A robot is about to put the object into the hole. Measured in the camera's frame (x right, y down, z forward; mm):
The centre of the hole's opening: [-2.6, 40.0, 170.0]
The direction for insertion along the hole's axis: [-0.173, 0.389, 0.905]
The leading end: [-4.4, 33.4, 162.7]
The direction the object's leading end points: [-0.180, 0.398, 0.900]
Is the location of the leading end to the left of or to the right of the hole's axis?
Left
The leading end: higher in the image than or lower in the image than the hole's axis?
Higher
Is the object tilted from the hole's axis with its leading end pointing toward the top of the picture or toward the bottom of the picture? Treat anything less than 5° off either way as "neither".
neither
